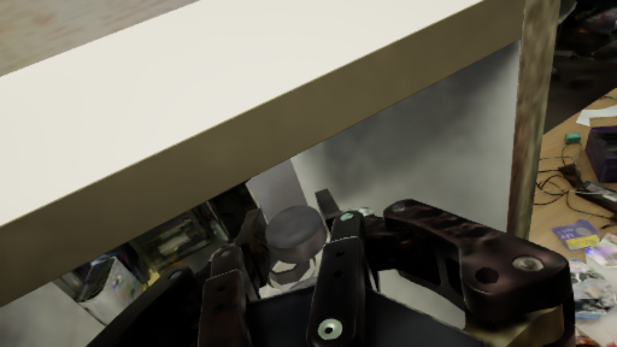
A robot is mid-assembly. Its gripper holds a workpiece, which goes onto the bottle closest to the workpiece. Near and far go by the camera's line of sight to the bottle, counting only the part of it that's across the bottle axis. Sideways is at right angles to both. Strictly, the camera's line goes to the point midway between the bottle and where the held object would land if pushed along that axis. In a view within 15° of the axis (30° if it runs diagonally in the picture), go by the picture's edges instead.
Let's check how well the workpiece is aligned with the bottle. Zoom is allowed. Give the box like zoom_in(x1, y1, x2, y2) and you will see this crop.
zoom_in(240, 200, 380, 340)
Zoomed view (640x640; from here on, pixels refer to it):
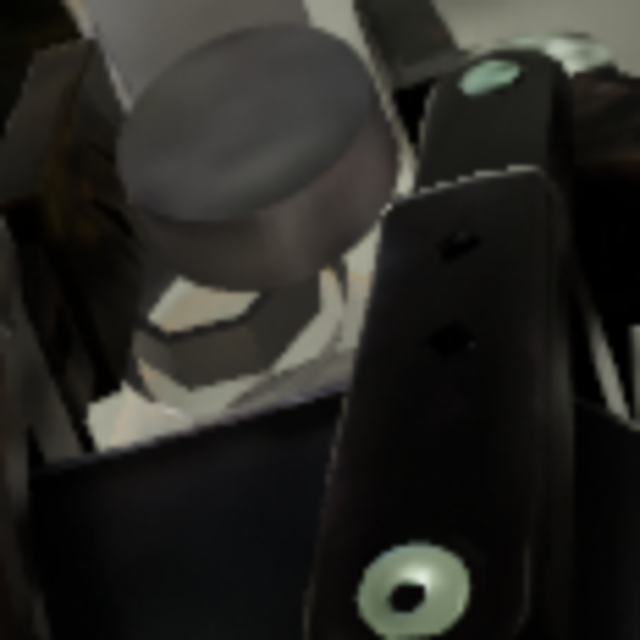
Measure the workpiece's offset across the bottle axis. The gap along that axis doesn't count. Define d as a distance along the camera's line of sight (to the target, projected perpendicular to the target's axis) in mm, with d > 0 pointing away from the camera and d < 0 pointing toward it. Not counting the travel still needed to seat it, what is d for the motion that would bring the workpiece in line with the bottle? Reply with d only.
-1.2
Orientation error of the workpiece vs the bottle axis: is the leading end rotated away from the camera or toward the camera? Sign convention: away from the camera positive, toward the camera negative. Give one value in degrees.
-0.3
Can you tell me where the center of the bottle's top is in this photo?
(203, 254)
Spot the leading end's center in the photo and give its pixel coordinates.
(274, 186)
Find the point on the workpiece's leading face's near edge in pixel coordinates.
(319, 274)
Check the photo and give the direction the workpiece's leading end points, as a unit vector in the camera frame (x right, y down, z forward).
[0.29, 0.78, 0.56]
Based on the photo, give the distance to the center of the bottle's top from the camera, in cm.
16.8 cm
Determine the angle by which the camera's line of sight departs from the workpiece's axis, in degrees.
46.4
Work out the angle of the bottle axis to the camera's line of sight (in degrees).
45.1
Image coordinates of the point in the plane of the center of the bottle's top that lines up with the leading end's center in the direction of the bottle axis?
(283, 205)
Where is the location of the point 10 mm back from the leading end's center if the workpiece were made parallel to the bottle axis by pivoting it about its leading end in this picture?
(246, 121)
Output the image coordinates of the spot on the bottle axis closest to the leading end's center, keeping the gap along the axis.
(194, 236)
